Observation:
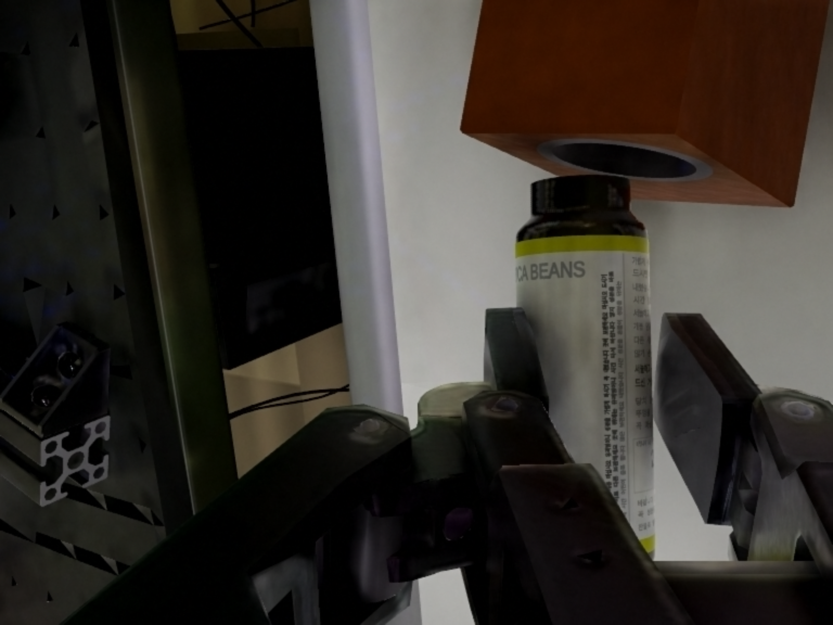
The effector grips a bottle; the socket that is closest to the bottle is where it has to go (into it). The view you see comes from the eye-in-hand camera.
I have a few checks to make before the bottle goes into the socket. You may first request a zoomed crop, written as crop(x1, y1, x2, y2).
crop(330, 50, 810, 530)
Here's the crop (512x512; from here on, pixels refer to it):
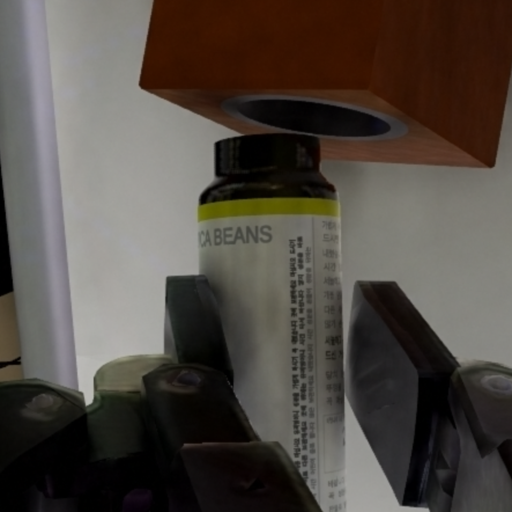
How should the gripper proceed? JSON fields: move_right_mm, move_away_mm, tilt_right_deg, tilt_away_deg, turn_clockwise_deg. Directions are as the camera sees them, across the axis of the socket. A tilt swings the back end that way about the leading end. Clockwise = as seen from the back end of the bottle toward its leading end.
{"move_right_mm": 7.0, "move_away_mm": 0.1, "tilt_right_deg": -11, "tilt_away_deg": -1, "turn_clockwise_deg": 0}
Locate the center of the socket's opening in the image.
(312, 119)
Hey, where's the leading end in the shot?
(266, 142)
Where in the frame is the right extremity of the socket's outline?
(390, 130)
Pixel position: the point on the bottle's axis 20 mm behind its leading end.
(268, 258)
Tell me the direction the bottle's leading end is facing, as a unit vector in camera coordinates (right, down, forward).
[-0.02, -1.00, 0.03]
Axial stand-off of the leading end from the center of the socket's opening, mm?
5.2 mm
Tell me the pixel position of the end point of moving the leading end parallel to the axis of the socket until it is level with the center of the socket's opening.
(271, 113)
